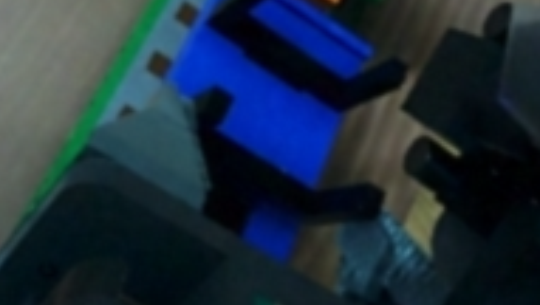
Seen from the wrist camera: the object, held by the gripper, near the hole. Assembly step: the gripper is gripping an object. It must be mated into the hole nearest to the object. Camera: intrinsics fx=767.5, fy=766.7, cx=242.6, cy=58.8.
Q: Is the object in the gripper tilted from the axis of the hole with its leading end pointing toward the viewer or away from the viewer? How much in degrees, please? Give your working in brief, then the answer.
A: Leading end at (225, 173)
30 mm back along its center line: (274, 160)
If it were straight, that would be at (273, 154)
The difference has a component of 1.8 px toward the viewer
At about 3.31 px/mm, that's 1.8 / 3.31 = 0.5 mm
Its back end leans asin(0.5 / 30) = 1° that way, so its leading end points away from the viewer
=> Away, 1°

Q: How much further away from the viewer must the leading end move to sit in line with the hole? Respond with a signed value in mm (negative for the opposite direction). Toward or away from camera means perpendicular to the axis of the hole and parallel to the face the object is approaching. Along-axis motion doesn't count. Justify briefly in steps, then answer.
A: Leading end at (225, 173), hole at (215, 202)
Gap along the axis ≈ 1.8 mm
Pushed straight in, it lands at (222, 174)
Its miss has a component of 16.5 px away from the viewer
Scale that way ≈ 3.07 px/mm
Offset = 16.5 / 3.07 = 5.4 mm
=> -5.4

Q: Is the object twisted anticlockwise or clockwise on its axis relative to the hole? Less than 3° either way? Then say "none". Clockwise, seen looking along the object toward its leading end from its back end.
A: none
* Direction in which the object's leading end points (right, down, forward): [-0.44, 0.24, 0.87]
